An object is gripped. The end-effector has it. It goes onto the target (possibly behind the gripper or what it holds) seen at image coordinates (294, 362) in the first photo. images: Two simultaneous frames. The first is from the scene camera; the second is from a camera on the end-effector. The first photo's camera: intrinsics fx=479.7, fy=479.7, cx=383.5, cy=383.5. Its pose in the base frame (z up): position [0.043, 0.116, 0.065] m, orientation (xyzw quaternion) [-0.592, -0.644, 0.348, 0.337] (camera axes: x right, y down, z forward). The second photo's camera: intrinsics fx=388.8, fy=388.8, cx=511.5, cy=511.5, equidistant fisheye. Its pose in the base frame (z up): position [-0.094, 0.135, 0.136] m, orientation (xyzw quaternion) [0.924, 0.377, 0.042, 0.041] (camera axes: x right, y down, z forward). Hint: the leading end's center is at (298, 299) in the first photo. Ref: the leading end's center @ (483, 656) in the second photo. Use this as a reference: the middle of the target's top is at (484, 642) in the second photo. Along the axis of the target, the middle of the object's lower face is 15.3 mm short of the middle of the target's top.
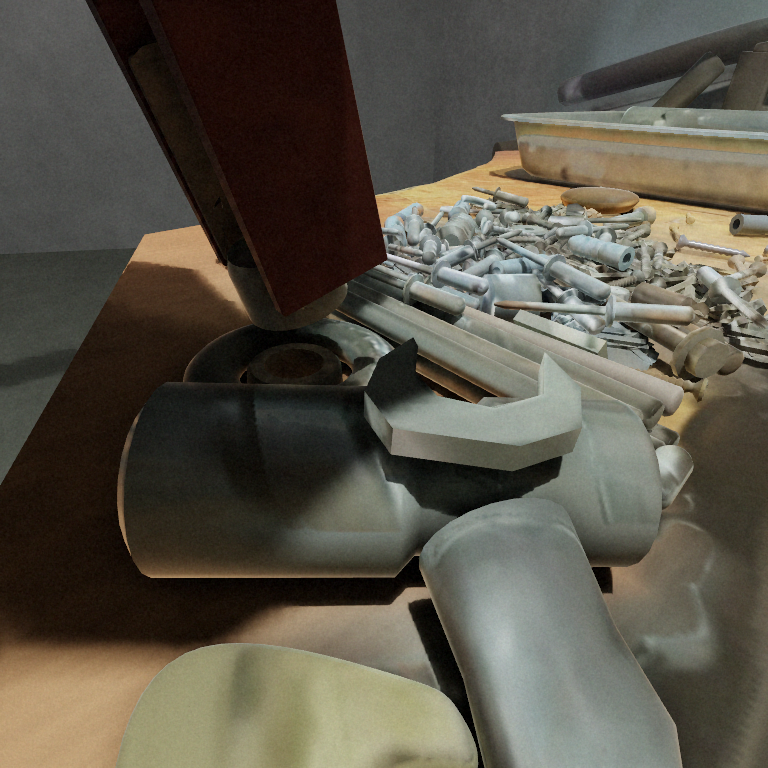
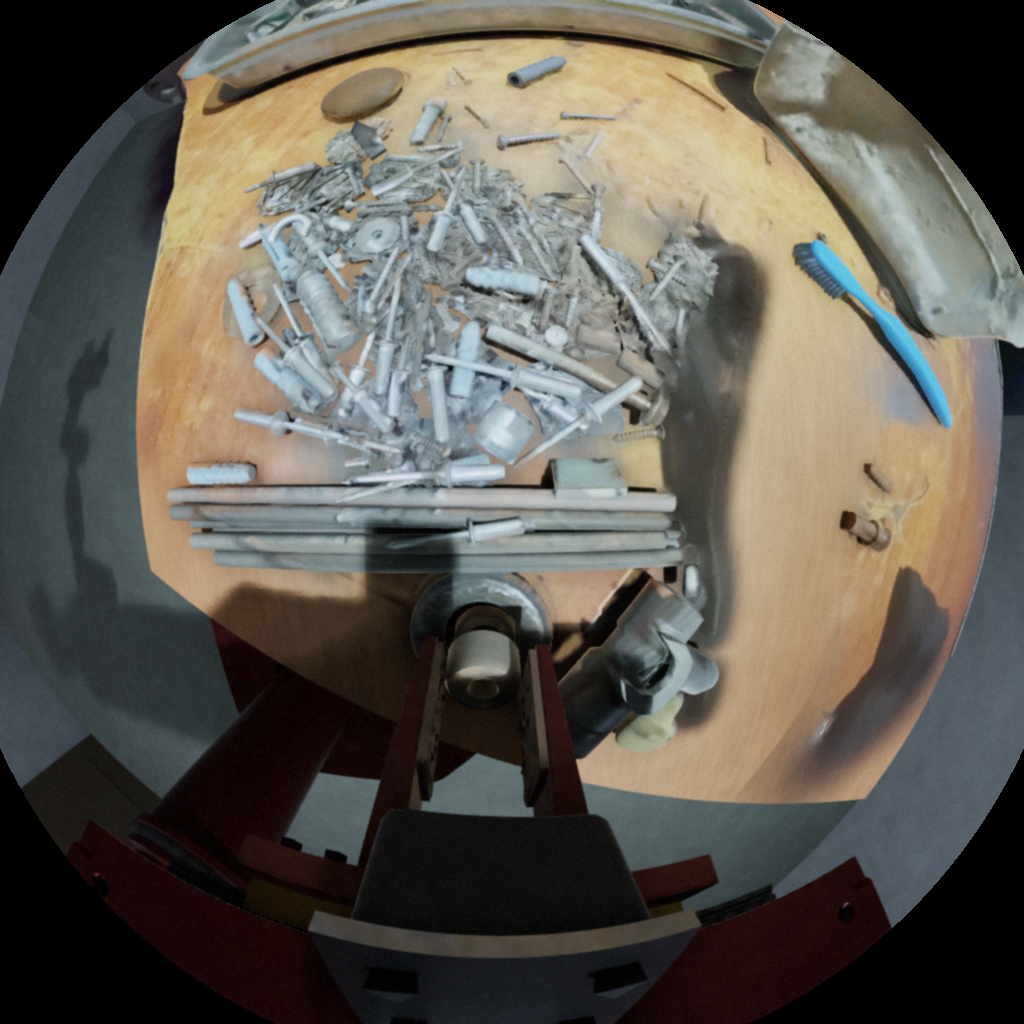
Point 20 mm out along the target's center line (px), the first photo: (287, 281)
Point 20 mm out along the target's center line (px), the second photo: (483, 670)
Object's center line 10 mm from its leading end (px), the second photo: (483, 679)
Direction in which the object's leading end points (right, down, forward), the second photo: [-0.04, -0.39, 0.92]
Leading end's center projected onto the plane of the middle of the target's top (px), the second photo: (484, 636)
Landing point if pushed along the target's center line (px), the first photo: (302, 359)
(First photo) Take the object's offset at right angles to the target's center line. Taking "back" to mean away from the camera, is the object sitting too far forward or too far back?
too far back
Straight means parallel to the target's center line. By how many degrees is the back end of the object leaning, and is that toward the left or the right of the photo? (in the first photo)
15°, toward the left.
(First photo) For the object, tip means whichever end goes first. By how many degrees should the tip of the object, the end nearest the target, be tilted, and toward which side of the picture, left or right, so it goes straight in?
15° to the left
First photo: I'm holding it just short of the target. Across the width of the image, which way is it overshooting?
To the right.
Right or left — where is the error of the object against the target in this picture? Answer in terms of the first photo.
Right
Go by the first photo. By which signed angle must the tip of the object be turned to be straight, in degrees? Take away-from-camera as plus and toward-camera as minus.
-8°
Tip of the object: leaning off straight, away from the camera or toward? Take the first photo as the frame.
Away
